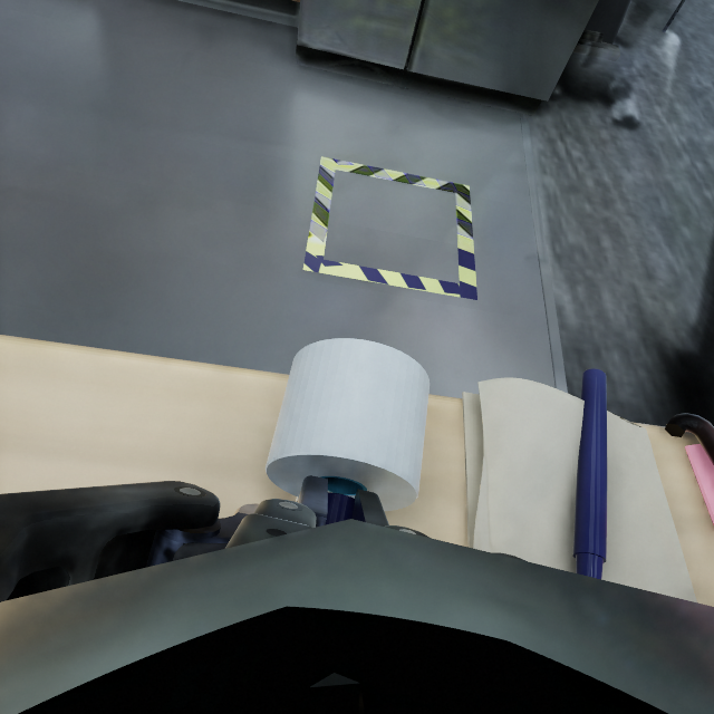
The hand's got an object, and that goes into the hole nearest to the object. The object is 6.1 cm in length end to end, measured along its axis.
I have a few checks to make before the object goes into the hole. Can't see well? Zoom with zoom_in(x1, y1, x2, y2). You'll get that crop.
zoom_in(290, 420, 410, 540)
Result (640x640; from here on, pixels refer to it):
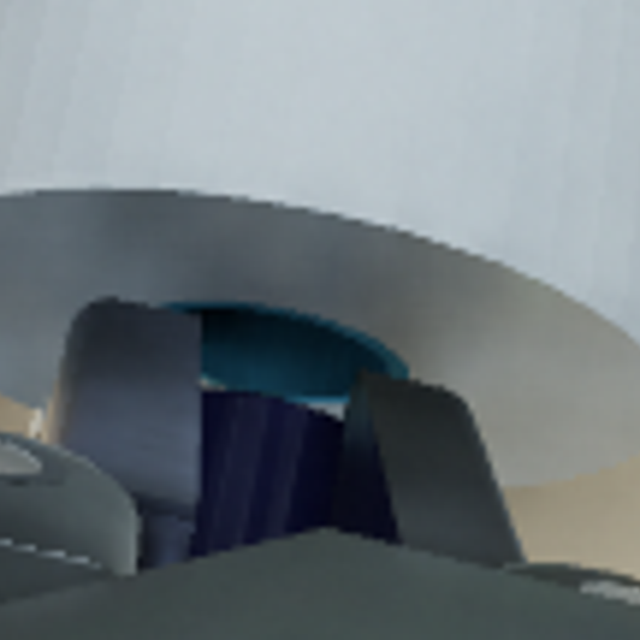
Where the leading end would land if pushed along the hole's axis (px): [273, 336]
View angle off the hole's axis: 71°
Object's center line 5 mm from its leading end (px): [240, 518]
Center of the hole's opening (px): [269, 354]
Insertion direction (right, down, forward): [0.16, -0.83, 0.53]
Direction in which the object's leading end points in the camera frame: [0.16, -0.85, 0.50]
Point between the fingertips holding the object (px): [226, 553]

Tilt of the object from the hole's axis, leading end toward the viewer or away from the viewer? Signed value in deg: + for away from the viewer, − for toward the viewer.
-2
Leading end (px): [257, 423]

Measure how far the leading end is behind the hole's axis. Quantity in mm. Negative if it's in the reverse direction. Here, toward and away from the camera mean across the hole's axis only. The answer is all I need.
-2.9
